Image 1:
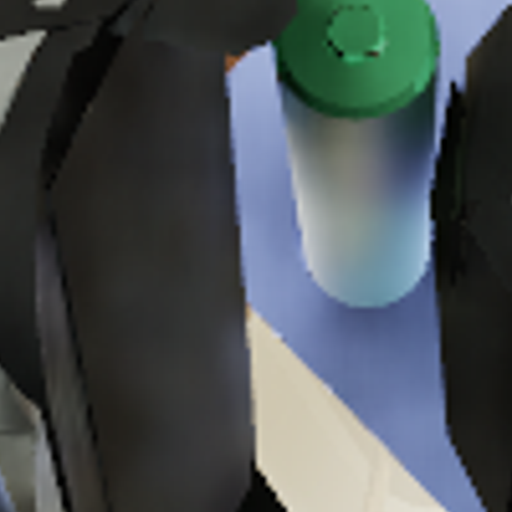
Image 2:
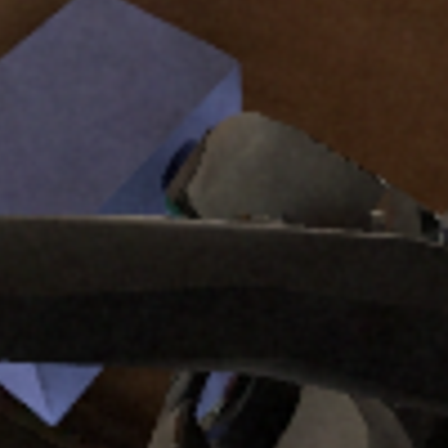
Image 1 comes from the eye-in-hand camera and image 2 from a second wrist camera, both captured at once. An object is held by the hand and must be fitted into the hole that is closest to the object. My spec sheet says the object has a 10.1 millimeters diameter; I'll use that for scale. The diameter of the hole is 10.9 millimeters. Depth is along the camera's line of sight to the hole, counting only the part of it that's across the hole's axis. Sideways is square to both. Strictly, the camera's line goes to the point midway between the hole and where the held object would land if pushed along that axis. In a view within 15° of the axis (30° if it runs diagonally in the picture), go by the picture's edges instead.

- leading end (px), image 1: (367, 249)
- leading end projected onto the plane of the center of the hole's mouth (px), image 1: (375, 257)
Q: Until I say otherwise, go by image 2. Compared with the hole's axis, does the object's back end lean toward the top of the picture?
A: no
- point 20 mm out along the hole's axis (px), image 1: (292, 163)
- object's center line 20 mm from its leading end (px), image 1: (362, 169)
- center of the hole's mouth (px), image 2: (181, 167)
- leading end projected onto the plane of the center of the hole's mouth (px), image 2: (169, 177)
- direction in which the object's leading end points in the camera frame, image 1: [0.02, 0.43, 0.90]
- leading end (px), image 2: (182, 185)
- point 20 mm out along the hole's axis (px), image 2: (271, 221)
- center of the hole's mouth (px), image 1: (354, 226)
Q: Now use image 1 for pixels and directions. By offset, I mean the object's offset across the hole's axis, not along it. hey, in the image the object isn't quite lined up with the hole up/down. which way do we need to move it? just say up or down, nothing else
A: up
